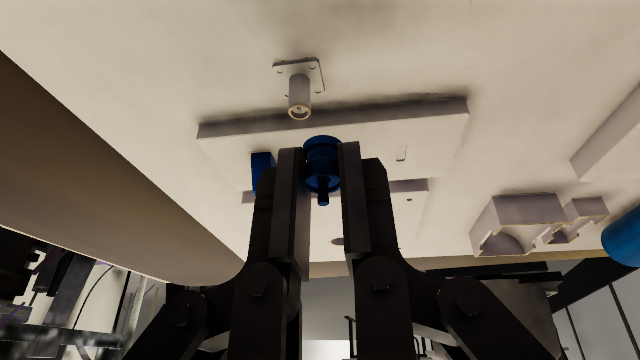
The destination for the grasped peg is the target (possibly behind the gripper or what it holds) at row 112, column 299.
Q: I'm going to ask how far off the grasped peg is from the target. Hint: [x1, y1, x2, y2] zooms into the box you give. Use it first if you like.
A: [240, 40, 420, 220]
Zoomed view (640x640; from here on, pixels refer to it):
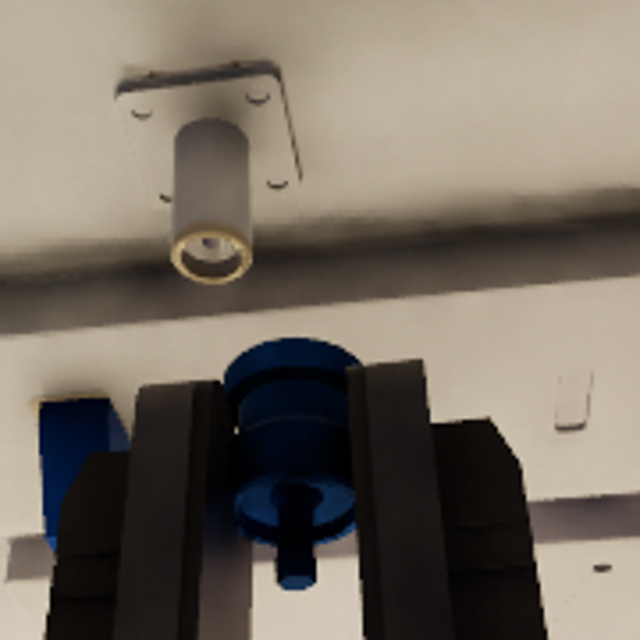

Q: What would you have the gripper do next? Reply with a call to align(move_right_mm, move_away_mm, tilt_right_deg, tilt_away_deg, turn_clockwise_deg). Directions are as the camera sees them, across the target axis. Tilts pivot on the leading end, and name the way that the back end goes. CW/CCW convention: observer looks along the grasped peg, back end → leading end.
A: align(-8.5, -1.3, 0, 1, 0)

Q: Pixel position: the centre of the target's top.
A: (210, 259)

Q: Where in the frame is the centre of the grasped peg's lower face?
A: (296, 378)

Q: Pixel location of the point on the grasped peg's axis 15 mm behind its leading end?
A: (297, 514)

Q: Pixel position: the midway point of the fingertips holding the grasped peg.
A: (296, 493)

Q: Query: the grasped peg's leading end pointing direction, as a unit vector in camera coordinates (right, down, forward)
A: [0.00, -0.87, 0.50]

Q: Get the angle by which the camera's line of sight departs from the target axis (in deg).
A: 50

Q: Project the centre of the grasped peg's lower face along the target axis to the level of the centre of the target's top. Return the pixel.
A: (294, 269)

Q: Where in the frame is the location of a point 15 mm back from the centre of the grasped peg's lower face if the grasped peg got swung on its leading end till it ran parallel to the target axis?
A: (297, 515)
